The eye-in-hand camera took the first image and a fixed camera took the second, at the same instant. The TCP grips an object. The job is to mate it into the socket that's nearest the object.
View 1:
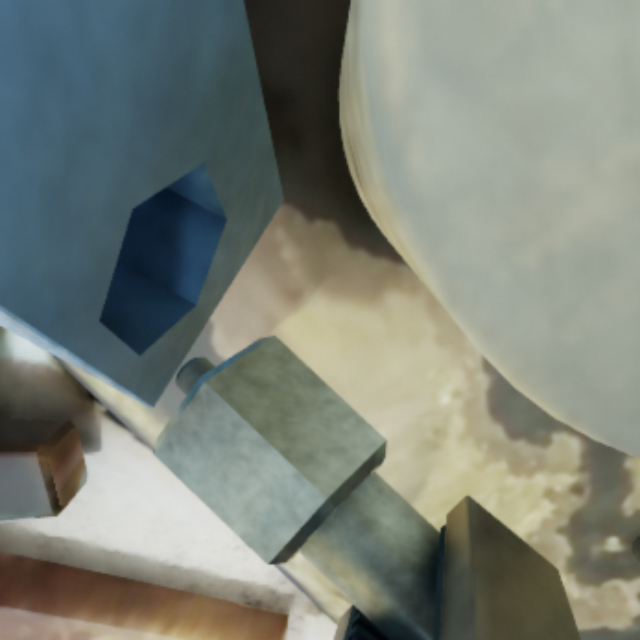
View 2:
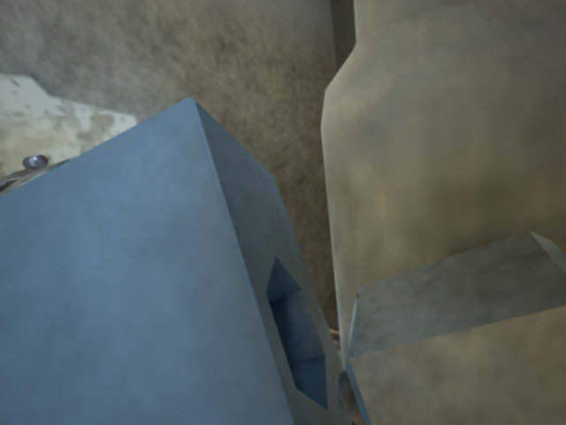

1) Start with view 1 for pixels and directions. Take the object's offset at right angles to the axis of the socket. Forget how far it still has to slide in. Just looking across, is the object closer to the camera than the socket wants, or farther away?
farther away
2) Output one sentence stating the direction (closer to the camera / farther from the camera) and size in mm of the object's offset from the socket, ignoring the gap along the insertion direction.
The object is 10.6 mm farther from the camera.
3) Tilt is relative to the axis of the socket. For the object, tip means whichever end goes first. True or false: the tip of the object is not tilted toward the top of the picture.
False
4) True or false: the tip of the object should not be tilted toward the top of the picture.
True
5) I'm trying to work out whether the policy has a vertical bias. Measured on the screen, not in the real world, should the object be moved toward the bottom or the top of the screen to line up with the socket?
Top
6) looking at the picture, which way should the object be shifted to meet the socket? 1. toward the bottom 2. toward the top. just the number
2
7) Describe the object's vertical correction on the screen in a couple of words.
Move it up
